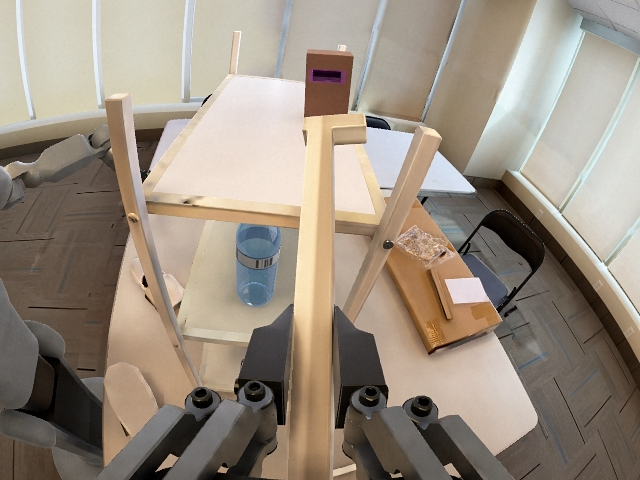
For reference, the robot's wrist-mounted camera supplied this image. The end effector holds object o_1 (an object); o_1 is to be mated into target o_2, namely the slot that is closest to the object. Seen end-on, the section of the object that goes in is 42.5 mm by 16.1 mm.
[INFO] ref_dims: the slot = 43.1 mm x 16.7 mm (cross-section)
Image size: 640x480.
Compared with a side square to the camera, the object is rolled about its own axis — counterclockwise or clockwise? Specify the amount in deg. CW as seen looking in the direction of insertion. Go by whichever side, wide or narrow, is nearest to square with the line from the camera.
Counterclockwise, 4°

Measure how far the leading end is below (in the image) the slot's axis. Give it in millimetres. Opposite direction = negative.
-20

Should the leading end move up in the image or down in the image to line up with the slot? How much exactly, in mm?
Down, 20 mm

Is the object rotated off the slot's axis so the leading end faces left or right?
Right

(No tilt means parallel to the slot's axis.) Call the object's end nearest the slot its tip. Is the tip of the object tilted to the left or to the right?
The tip is tilted to the right.

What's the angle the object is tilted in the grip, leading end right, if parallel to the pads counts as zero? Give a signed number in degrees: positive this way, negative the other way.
0

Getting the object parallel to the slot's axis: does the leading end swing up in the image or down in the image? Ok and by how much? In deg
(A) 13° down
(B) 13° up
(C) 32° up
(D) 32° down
A

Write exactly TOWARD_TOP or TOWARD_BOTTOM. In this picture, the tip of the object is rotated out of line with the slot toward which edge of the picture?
TOWARD_TOP

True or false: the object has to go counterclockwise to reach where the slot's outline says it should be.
False.

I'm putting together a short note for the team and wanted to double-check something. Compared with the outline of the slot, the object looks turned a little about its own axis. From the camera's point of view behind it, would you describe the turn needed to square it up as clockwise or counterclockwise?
Clockwise

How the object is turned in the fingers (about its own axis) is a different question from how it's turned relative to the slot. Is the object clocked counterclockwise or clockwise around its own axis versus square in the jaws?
Counterclockwise
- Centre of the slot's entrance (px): [327, 76]
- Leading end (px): [334, 123]
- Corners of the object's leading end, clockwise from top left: [303, 116], [364, 112], [365, 130], [306, 134]
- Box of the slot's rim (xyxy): [312, 70, 342, 82]
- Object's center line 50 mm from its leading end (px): [335, 171]
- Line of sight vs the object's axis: 34°
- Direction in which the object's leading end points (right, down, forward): [0.02, -0.83, 0.55]

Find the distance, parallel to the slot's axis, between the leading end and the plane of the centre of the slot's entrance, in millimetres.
Hard to tell when looking along the axis: probably 226 to 272 mm. A side view would help.
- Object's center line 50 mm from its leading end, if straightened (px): [338, 155]
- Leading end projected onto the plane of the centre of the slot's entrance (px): [327, 63]
